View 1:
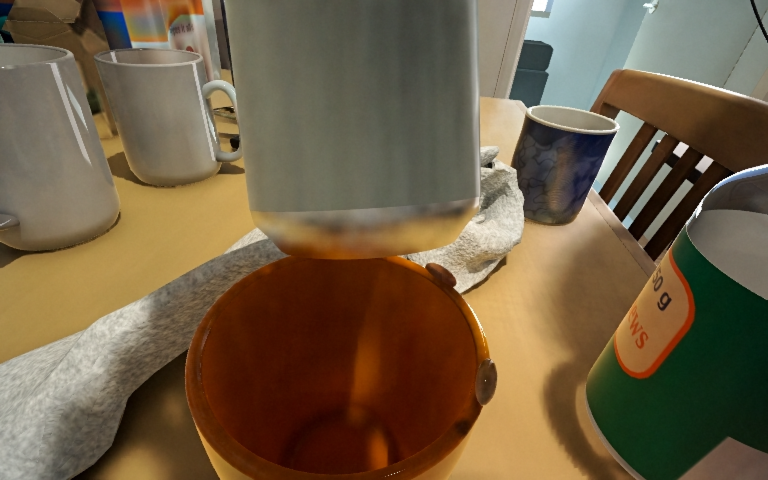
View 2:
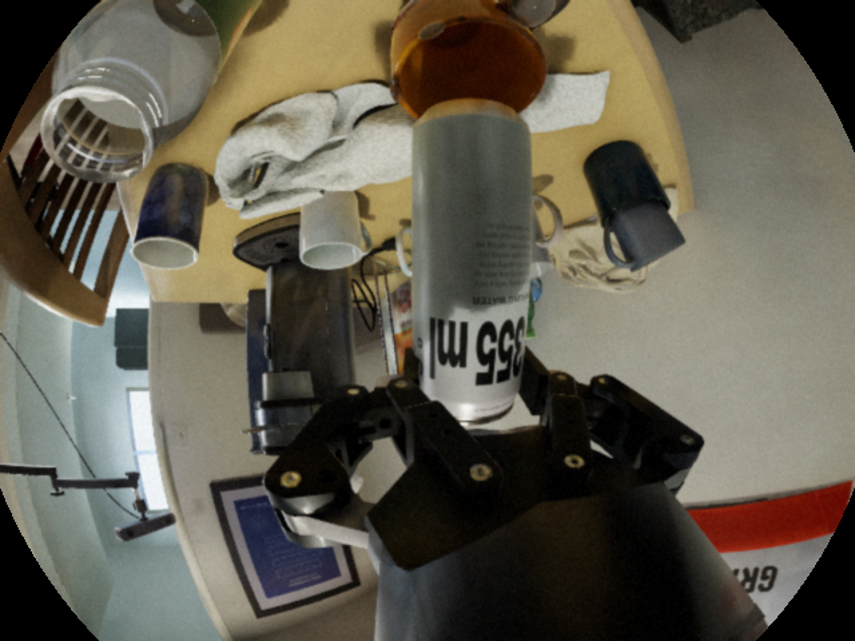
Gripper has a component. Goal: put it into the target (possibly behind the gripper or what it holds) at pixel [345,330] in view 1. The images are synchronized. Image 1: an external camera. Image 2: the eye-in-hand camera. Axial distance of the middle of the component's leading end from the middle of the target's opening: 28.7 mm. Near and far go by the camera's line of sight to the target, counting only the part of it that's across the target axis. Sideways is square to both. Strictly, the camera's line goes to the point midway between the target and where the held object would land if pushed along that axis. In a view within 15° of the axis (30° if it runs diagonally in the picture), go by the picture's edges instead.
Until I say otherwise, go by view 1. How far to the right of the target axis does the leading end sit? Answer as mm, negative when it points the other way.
5
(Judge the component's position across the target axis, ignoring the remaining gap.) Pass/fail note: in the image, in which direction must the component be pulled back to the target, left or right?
Left
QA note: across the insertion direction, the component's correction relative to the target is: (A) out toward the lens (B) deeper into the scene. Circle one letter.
A
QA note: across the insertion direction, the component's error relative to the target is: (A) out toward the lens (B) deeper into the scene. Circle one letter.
B
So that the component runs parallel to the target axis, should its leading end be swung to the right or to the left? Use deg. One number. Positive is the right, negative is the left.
-7
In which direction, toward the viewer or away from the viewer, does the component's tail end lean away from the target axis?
Away
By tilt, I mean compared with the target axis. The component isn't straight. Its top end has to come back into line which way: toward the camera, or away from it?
toward
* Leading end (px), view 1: (369, 242)
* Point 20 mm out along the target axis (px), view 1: (347, 279)
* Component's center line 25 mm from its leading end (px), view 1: (362, 146)
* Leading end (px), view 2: (470, 116)
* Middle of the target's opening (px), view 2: (472, 81)
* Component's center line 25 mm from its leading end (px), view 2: (471, 162)
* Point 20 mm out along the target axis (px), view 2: (481, 102)
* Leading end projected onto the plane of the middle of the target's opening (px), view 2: (459, 83)
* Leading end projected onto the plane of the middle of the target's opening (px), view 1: (364, 317)
